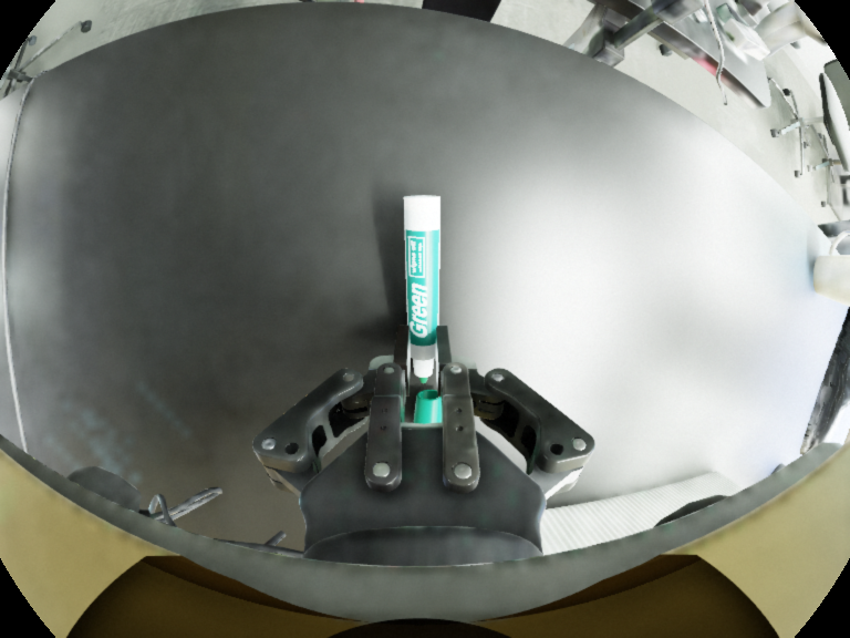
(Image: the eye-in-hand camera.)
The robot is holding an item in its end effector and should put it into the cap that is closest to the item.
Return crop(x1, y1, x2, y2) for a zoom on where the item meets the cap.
crop(370, 320, 490, 440)
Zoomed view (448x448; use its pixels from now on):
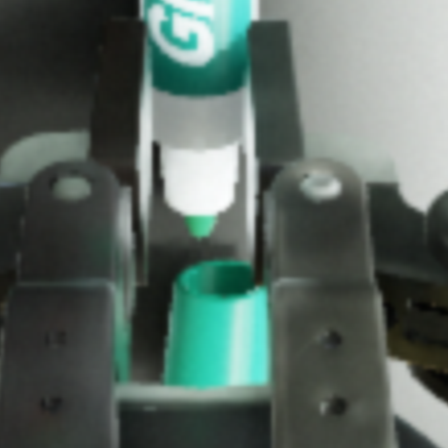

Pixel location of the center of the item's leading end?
[199, 232]

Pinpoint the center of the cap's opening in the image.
[223, 279]

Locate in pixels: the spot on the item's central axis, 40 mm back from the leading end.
[197, 15]

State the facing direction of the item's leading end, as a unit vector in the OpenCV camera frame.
[0.01, 0.91, 0.41]

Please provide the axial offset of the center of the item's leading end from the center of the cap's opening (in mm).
7.1 mm

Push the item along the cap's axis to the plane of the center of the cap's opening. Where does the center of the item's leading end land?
[199, 271]

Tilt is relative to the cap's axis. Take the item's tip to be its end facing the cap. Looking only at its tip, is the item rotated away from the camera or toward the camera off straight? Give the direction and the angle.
Away from the camera, 11.8°

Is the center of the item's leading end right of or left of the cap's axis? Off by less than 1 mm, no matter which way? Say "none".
Left

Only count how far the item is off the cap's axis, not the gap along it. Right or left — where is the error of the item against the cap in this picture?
Left
